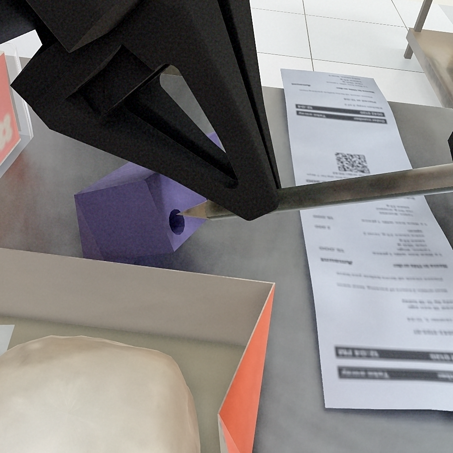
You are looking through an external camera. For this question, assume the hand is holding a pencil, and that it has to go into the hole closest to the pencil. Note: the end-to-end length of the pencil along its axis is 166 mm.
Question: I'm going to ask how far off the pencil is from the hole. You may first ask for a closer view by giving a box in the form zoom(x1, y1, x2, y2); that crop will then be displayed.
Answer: zoom(150, 180, 250, 280)
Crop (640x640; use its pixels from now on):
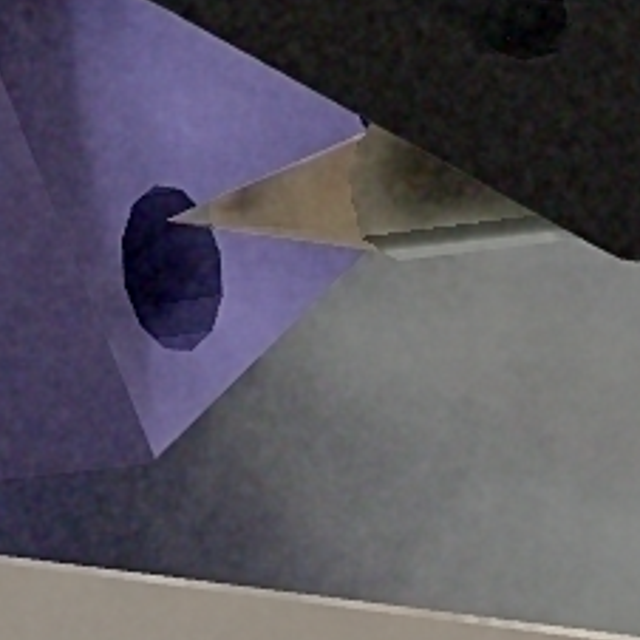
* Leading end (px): (165, 220)
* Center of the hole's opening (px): (173, 268)
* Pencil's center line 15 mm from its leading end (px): (369, 193)
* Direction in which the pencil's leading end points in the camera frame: [-0.86, 0.10, 0.50]
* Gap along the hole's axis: 1.1 mm
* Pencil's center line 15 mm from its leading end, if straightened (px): (367, 188)
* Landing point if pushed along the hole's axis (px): (151, 222)
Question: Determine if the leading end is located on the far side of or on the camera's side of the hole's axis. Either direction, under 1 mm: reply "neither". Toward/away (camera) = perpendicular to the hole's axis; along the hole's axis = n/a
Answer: Camera's side
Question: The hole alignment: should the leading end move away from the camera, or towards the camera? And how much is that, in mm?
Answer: 1.5 mm away
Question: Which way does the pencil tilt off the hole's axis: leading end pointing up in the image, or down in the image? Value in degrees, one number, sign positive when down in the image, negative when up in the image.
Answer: -1
